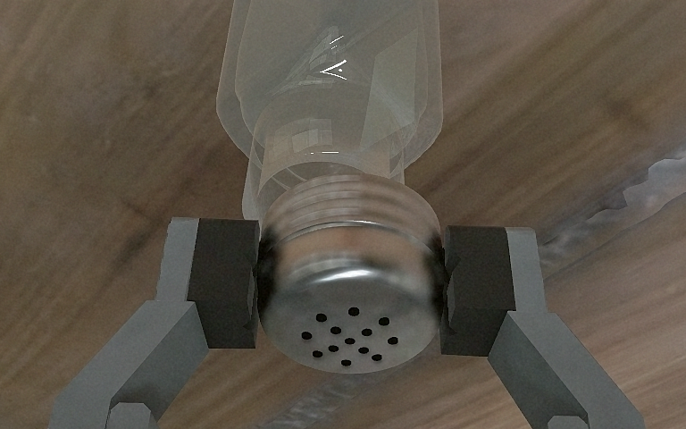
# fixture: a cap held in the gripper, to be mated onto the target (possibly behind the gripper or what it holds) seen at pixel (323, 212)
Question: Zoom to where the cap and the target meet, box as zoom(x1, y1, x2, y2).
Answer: zoom(140, 0, 540, 400)
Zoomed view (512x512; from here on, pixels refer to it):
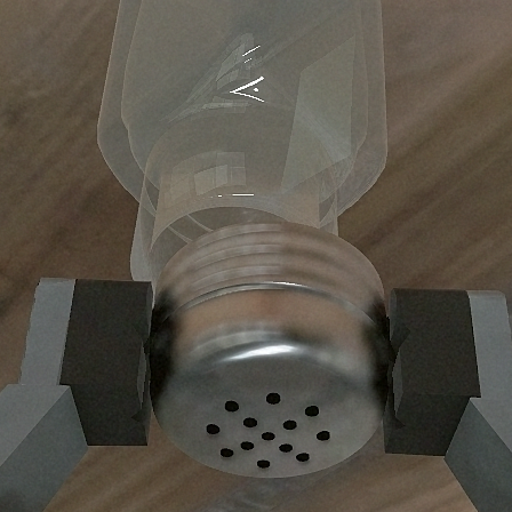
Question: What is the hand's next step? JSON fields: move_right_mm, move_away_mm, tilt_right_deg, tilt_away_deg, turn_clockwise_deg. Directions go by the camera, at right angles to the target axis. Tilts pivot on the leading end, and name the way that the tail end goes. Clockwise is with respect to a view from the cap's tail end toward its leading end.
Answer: {"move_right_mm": -5.2, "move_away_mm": -2.0, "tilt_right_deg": -1, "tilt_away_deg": 0, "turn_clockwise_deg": 0}
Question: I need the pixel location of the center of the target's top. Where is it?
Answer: (234, 271)
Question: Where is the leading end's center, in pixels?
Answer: (269, 305)
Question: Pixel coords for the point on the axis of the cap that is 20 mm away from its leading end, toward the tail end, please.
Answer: (268, 420)
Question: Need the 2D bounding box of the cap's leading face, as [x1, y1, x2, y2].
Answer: [155, 220, 384, 377]
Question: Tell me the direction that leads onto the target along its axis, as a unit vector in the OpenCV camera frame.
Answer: [0.03, -0.71, 0.70]
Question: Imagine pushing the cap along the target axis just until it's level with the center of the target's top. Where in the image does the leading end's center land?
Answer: (270, 282)
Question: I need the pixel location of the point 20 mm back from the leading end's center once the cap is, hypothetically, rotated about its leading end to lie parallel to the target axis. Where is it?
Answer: (265, 420)
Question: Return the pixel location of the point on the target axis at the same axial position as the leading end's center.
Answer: (233, 294)
